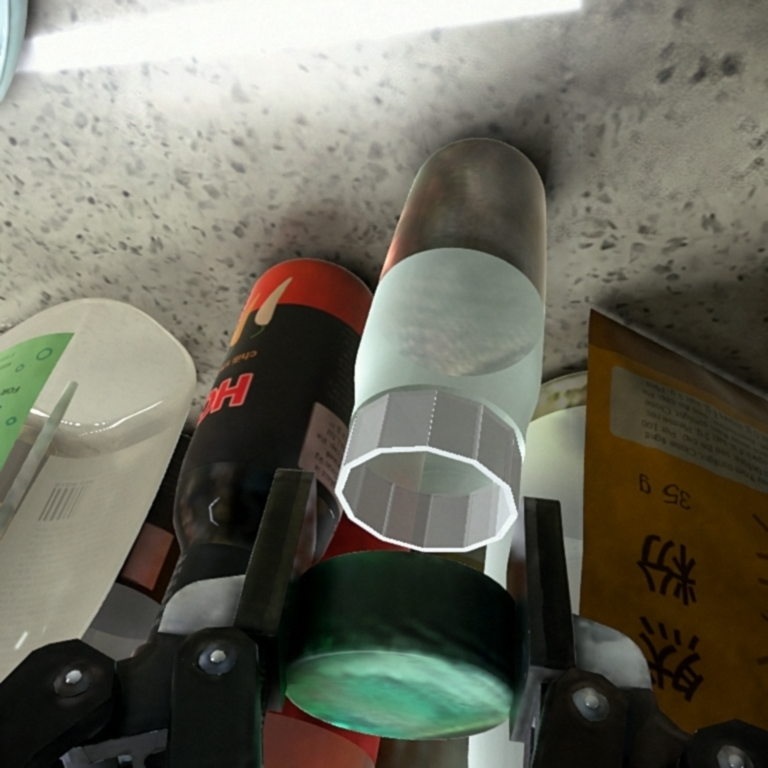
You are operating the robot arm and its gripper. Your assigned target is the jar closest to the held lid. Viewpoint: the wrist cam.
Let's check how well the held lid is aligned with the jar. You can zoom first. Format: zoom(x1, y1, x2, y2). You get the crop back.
zoom(120, 270, 560, 710)
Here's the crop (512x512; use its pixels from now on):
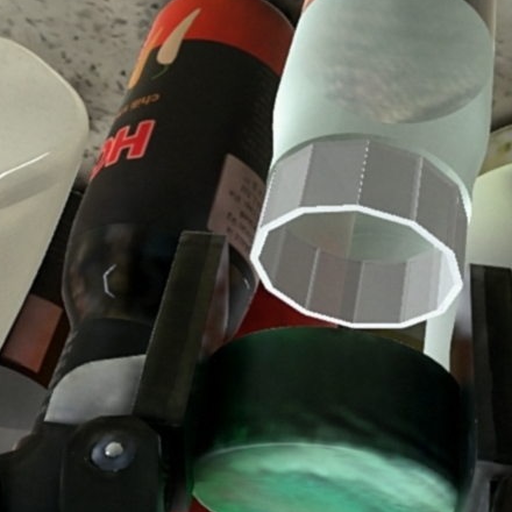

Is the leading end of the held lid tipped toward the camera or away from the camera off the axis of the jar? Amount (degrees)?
toward, 1°

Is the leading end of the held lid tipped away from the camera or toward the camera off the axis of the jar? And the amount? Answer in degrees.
toward, 1°

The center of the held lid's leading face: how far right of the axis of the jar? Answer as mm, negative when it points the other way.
-0.6

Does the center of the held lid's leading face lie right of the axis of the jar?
no

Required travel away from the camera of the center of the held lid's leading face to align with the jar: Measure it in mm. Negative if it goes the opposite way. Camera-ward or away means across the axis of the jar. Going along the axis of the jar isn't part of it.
-4.4

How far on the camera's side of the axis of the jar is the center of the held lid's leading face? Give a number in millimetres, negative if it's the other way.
-4.4

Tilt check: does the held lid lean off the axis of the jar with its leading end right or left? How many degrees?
left, 4°

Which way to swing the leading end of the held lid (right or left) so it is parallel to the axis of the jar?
right

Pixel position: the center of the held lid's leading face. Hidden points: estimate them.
[331, 391]

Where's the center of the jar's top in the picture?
[355, 271]

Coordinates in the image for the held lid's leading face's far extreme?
[322, 445]

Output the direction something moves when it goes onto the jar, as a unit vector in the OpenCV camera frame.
[0.17, -0.73, 0.67]

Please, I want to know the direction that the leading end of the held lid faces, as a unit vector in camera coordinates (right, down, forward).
[0.10, -0.74, 0.66]

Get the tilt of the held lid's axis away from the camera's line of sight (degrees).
64°

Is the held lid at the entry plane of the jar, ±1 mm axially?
no

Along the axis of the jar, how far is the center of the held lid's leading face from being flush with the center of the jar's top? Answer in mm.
20.2 mm

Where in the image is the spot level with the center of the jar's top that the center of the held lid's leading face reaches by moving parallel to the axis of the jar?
[349, 284]
